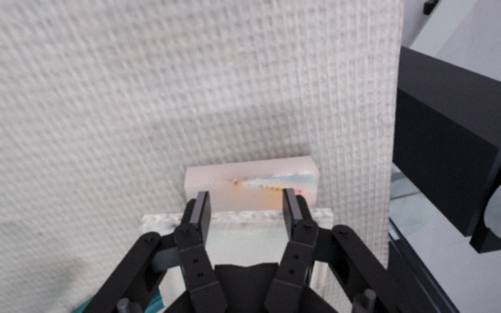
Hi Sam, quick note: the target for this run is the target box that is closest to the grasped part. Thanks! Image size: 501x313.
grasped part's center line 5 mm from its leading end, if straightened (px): (242, 261)
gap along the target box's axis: 46 mm
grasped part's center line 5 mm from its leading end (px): (241, 261)

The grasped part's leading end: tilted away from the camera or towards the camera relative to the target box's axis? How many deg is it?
away, 2 degrees
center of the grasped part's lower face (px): (241, 256)
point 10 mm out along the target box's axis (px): (255, 225)
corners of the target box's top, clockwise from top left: (183, 185), (320, 172), (312, 244), (198, 257)

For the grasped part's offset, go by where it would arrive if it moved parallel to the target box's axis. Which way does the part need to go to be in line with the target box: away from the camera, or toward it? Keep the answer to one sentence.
It needs to go away from the camera.

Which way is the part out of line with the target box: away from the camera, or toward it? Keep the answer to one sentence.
It is out of line toward the camera.

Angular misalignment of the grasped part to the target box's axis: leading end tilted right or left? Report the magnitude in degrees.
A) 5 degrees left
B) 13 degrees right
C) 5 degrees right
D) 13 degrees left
C

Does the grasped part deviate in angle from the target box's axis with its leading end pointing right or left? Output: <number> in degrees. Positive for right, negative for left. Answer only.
5
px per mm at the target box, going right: 1.0

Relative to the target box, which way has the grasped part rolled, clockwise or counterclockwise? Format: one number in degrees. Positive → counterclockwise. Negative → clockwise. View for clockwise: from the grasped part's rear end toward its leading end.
-1
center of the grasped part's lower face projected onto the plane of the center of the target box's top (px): (238, 217)
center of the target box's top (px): (254, 217)
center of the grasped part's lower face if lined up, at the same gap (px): (260, 256)
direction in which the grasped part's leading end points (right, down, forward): [-0.02, -0.51, 0.86]
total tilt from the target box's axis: 5 degrees
